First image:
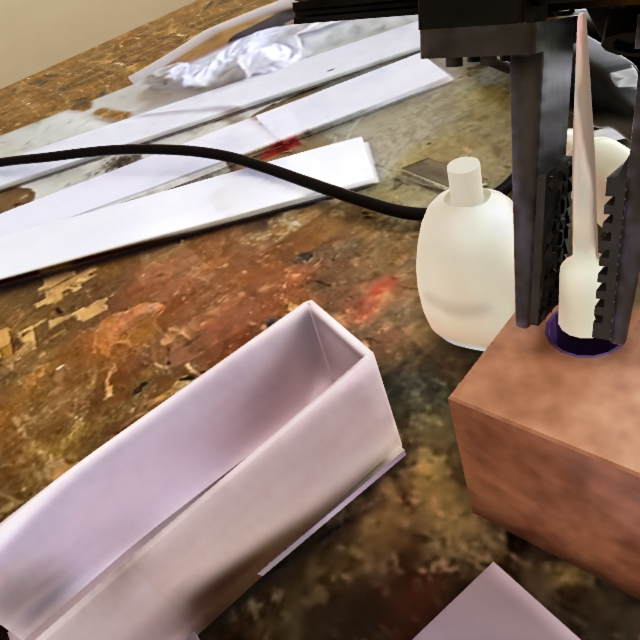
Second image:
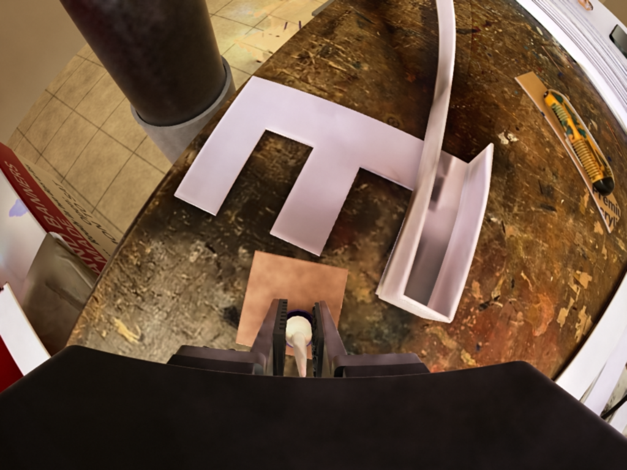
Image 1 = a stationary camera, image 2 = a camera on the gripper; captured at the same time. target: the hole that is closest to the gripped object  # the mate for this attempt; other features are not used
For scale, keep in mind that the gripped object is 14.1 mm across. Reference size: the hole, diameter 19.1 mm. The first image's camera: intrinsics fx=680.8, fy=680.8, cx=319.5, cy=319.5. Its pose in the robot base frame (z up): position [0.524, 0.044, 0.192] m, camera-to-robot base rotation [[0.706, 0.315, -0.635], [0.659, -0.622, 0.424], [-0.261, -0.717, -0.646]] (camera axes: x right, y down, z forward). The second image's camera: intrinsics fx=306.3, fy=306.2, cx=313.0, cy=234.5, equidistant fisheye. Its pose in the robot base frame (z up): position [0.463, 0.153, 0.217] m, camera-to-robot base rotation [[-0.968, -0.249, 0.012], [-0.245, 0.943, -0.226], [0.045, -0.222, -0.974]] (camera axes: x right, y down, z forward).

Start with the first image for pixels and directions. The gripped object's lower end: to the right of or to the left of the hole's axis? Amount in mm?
right, 0.1 mm

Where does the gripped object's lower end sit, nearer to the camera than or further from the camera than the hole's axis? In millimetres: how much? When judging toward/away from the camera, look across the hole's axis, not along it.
0.0 mm

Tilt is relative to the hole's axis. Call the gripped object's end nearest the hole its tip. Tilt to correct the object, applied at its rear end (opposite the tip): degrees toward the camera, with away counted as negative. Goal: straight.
5°

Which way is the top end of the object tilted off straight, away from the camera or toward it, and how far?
Away from the camera, 5 degrees
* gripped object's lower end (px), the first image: (586, 320)
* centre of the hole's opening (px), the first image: (586, 329)
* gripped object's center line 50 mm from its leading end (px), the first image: (584, 145)
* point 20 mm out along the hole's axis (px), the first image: (585, 272)
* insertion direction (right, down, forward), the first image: [0.26, 0.72, 0.65]
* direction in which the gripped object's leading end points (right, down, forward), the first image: [0.24, 0.77, 0.59]
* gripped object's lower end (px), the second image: (297, 329)
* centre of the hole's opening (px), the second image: (297, 329)
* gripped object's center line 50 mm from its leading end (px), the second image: (300, 352)
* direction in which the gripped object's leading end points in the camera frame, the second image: [-0.07, 0.14, 0.99]
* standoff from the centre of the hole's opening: 3.1 mm
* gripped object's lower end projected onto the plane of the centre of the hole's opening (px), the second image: (297, 329)
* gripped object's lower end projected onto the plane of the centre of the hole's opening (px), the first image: (587, 329)
